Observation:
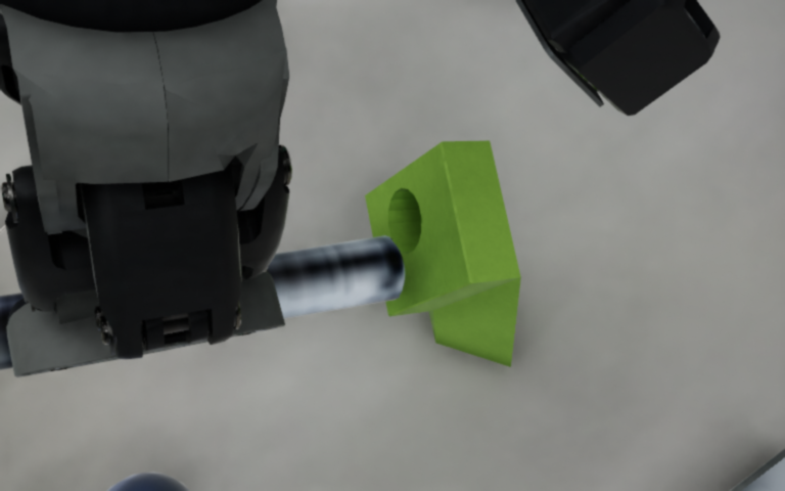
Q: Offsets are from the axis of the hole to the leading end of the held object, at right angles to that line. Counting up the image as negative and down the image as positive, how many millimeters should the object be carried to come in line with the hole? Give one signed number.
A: -13.4 mm
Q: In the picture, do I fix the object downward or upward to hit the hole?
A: Fix it upward in the picture.
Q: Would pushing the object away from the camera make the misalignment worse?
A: No
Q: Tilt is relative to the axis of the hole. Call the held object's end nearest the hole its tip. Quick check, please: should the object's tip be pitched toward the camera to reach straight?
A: No
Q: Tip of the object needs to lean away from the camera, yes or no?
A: Yes
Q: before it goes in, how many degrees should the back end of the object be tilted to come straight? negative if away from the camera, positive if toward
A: +8°
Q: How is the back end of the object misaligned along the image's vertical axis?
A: Tilted down
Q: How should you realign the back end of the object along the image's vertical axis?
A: Tilt it up
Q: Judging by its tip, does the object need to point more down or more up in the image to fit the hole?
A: down
